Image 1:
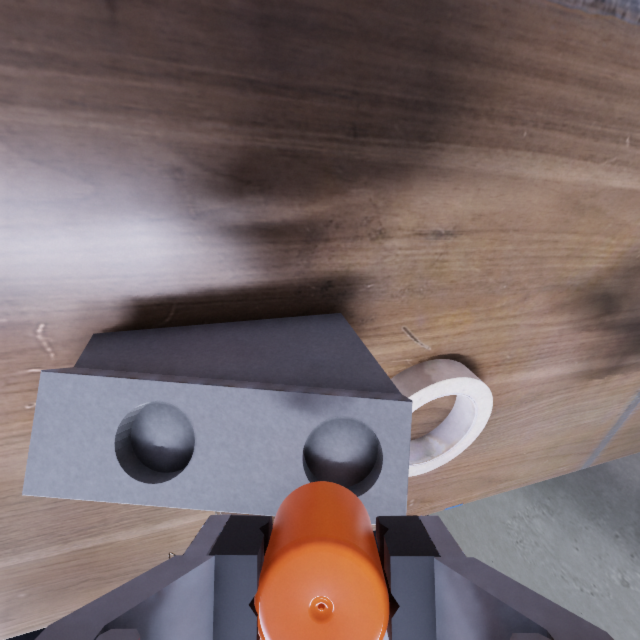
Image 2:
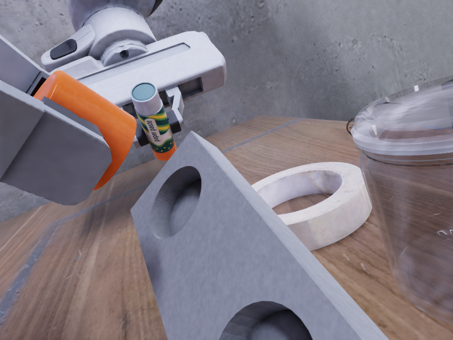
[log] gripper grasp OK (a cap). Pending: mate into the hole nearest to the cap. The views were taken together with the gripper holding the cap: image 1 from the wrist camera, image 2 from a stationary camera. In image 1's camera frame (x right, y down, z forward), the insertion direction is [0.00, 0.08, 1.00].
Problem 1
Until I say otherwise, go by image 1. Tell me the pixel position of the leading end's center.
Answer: (322, 531)

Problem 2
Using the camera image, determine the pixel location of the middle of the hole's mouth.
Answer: (342, 457)

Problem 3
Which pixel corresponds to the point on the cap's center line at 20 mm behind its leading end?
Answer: (321, 592)

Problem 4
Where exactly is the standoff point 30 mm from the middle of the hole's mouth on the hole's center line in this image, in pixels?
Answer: (350, 495)

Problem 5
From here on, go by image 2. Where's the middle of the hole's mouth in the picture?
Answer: (174, 201)

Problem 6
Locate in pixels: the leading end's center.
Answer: (110, 152)

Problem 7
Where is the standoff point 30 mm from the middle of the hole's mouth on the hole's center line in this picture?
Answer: (106, 167)

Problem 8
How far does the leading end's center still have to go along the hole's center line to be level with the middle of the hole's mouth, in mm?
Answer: 34.5 mm

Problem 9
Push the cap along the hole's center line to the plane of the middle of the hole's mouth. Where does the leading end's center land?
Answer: (192, 195)

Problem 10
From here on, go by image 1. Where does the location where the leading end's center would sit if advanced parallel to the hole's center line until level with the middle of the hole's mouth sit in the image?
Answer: (321, 477)

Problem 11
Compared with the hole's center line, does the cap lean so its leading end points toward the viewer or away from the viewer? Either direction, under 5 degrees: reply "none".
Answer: none

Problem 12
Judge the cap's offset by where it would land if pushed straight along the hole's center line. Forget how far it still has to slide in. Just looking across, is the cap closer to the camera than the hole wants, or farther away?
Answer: farther away

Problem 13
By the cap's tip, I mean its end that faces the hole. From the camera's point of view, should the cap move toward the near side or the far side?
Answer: Toward the near side.

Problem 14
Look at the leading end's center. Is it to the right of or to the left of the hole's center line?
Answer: Left

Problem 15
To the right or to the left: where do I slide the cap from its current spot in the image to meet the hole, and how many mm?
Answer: To the right, 8.9 mm
